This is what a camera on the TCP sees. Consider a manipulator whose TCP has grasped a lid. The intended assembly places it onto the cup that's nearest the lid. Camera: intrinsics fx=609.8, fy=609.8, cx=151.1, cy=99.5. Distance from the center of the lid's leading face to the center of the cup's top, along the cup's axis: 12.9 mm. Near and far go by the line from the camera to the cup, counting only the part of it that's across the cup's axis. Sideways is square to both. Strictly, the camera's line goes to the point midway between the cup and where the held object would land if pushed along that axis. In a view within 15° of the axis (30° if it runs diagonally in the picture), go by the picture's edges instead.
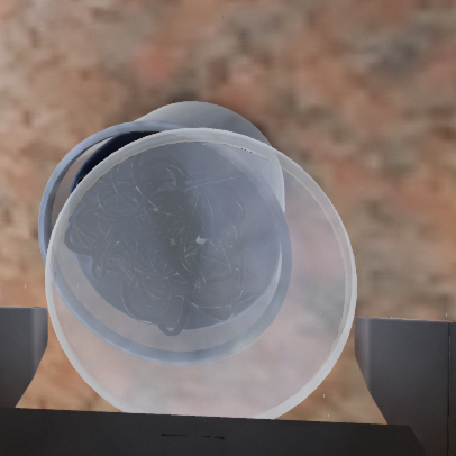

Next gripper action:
Tilt the lid's rear end 6° left and 14° away from the camera, pivoting on its leading end. Shift the lid 13.7 mm left and 6.7 mm away from the camera. Then push it straight on.
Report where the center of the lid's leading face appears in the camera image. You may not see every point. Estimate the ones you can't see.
(197, 277)
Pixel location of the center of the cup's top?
(156, 250)
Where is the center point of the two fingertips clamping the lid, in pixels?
(200, 326)
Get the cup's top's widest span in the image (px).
268
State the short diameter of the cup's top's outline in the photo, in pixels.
230
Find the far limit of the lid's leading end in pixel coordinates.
(133, 406)
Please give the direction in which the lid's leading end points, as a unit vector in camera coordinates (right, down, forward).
[0.09, -0.06, 0.99]
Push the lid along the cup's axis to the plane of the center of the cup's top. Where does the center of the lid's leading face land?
(207, 255)
